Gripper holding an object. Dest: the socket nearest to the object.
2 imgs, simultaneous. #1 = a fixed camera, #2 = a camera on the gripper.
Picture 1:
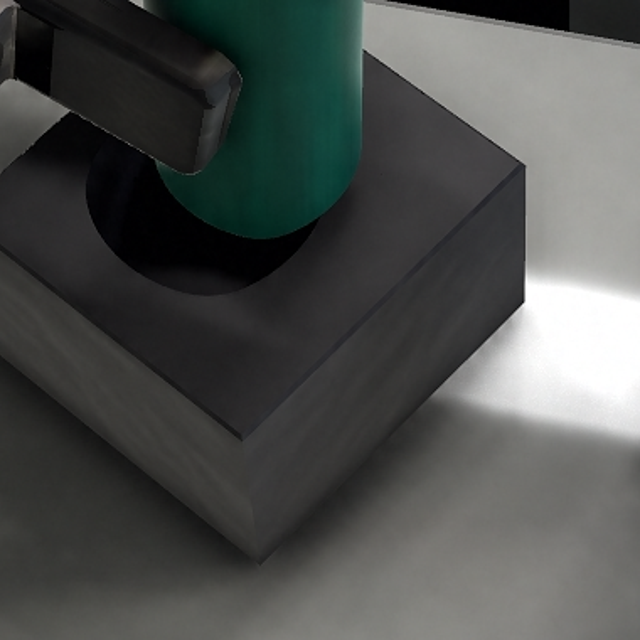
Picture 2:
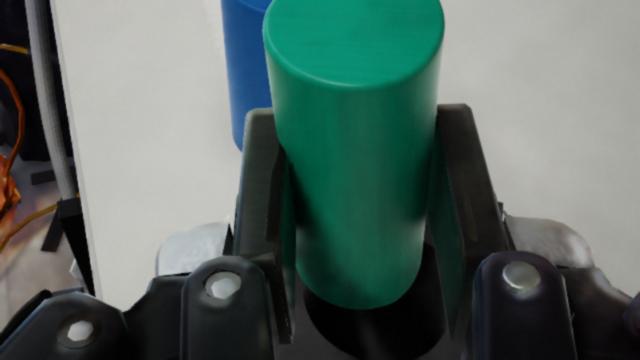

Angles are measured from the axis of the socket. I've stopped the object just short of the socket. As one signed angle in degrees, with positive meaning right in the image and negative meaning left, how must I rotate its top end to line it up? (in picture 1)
-3°

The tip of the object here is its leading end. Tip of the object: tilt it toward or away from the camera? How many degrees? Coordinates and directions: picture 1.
Away, 3°

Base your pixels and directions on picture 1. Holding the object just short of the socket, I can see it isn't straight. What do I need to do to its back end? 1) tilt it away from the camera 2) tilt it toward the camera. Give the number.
2

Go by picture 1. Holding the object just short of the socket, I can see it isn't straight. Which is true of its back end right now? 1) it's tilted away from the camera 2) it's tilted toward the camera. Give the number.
1

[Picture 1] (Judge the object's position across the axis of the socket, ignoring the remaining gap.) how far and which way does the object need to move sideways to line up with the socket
7.3 mm left
